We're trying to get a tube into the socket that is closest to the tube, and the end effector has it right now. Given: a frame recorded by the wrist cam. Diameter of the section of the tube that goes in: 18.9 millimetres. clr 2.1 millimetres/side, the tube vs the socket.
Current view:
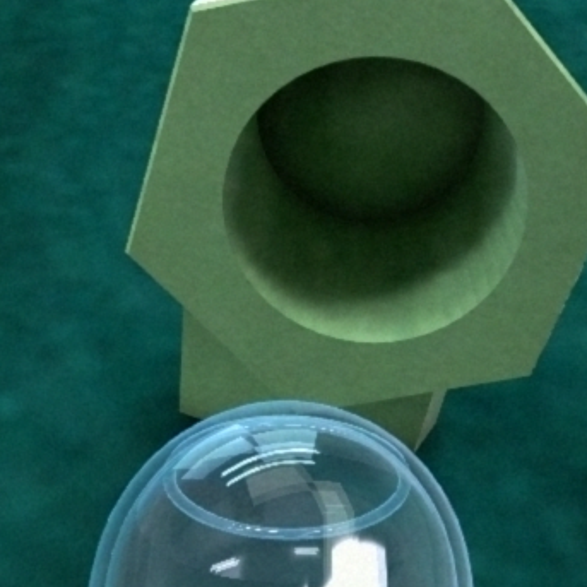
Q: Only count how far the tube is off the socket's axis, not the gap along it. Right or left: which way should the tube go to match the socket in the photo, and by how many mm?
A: Right, 4.9 mm
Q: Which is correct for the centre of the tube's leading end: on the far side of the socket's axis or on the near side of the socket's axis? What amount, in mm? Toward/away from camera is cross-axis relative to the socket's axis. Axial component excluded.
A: 5.5 mm to the far side
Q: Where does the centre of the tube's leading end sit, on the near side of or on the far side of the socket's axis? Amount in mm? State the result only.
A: 5.5 mm to the far side
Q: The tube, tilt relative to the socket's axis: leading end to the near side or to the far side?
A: near side
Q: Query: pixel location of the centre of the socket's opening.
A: (375, 208)
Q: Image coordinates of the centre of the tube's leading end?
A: (290, 426)
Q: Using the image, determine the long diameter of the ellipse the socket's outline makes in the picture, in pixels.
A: 305
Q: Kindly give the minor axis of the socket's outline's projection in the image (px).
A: 284
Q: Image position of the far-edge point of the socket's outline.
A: (367, 342)
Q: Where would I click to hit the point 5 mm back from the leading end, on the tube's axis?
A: (286, 508)
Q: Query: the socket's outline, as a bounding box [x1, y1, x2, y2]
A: [222, 56, 527, 342]
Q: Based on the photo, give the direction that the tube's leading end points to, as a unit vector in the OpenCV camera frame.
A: [-0.01, -0.75, 0.66]
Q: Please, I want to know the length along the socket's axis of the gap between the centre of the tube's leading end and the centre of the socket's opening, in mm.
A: 20.9
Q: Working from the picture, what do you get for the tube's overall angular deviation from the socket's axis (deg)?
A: 25.1
